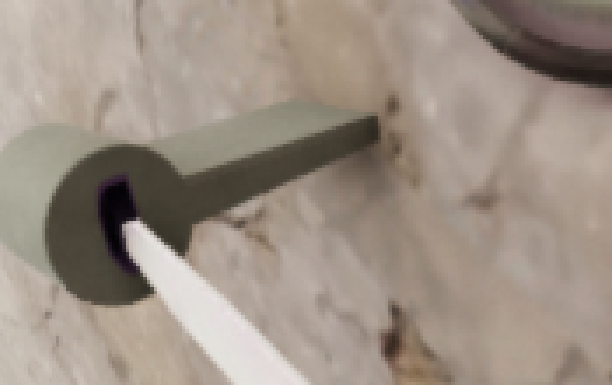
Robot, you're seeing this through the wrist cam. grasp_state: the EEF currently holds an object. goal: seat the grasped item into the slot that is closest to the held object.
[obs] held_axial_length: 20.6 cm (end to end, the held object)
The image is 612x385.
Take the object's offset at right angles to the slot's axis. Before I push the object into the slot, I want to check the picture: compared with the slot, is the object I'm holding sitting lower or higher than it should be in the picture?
lower
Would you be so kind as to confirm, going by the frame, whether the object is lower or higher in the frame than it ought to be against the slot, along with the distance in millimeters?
Lower, 1.4 mm
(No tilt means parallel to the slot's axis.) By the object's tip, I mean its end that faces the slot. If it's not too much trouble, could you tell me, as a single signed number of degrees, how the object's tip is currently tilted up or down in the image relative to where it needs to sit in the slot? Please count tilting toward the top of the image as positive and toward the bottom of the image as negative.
+10°
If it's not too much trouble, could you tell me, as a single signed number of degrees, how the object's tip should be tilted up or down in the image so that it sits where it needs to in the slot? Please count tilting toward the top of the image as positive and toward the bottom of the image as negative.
-10°
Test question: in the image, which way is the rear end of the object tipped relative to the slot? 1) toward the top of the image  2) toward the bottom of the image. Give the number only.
2
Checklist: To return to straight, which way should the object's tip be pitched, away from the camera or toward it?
The tip should be pitched 3° toward the camera.
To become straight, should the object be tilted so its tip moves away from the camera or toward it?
It should be tilted so its tip moves toward the camera.
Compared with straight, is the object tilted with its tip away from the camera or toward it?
It's tilted with its tip away from the camera.
